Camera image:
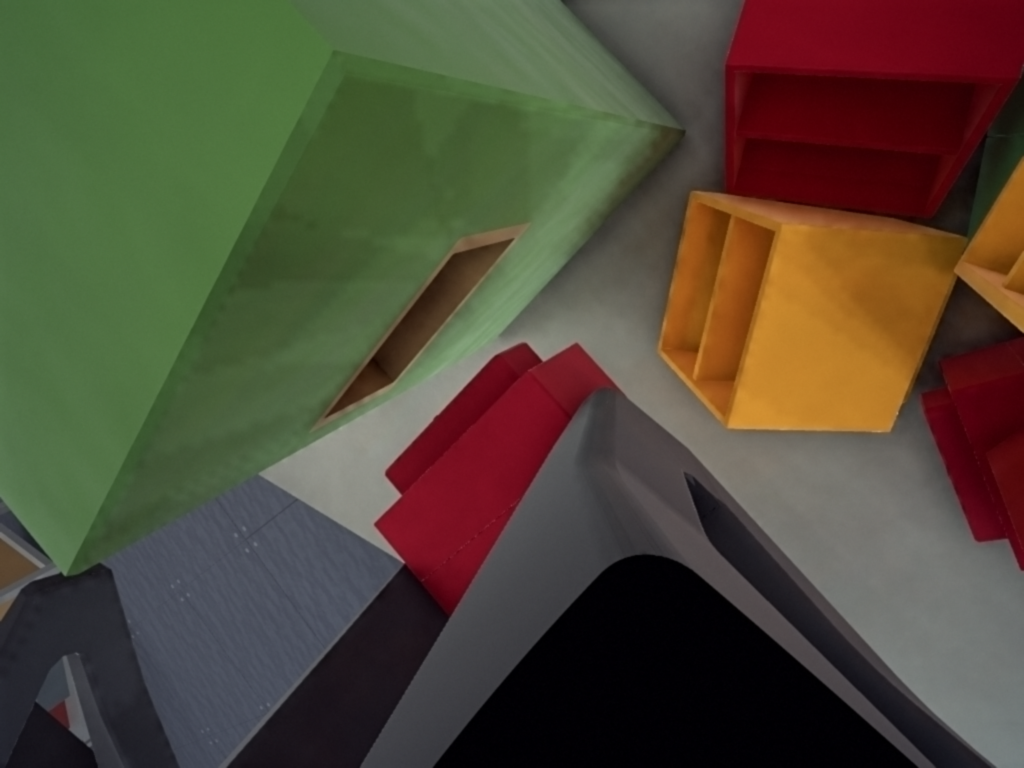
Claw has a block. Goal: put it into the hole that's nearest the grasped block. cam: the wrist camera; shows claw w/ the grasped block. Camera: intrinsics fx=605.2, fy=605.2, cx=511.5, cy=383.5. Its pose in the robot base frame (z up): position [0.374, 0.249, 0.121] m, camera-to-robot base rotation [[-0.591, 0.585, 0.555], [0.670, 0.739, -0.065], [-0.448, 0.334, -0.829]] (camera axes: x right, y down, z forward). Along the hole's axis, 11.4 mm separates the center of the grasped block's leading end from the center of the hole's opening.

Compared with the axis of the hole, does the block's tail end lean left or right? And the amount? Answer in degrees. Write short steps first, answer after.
Leading end at [450, 408]
10 mm back along its center line: [502, 467]
If it were straight, that would be at [503, 466]
The difference has a component of 0.9 px left
At about 7.93 px/mm, that's 0.9 / 7.93 = 0.1 mm
Its tail end leans asin(0.1 / 10) = 1° that way, so its leading end points right
So: 1 degree left

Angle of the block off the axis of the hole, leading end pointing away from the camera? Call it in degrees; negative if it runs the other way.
2

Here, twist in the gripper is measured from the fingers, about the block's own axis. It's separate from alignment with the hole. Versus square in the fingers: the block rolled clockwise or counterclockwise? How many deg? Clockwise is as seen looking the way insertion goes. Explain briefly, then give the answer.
Across its leading end, its midline runs from [399, 462] to [511, 345]
Square in the fingers, that would run from [393, 465] to [515, 343]
So it's rolled about 7° counterclockwise
So: 7 degrees counterclockwise

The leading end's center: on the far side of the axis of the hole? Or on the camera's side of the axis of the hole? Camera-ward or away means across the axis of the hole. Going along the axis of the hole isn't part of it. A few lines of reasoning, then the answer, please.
Leading end at [450, 408], hole at [417, 330]
Gap along the axis ≈ 11.4 mm
Pushed straight in, it lands at [392, 342]
Its miss has a component of 7.3 px towards the camera
Scale that way ≈ 1.81 px/mm
Offset = 7.3 / 1.81 = 4.0 mm
So: camera's side

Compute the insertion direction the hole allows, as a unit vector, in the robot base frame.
[0.00, -1.00, 0.00]

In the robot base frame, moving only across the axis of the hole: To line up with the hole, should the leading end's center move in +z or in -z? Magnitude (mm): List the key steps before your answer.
Move right ≈ 3.6 mm, along [-0.78, 0.00, -0.62]
Move away from the camera ≈ 4.0 mm, along [0.62, 0.00, -0.78]
z: 3.6 × -0.62 + 4.0 × -0.78 = -5.4 mm
So: 5.4 mm -z

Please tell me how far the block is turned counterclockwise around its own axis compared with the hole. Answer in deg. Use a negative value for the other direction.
-3

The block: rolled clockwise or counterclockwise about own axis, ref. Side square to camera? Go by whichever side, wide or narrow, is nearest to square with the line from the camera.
counterclockwise

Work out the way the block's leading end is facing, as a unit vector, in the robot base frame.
[0.01, -1.00, -0.04]

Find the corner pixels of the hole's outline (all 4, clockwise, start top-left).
[453, 253], [515, 237], [393, 382], [323, 419]

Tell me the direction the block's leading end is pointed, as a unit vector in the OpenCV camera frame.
[-0.66, -0.74, 0.10]

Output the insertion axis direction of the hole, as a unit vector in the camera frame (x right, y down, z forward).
[-0.67, -0.74, 0.06]
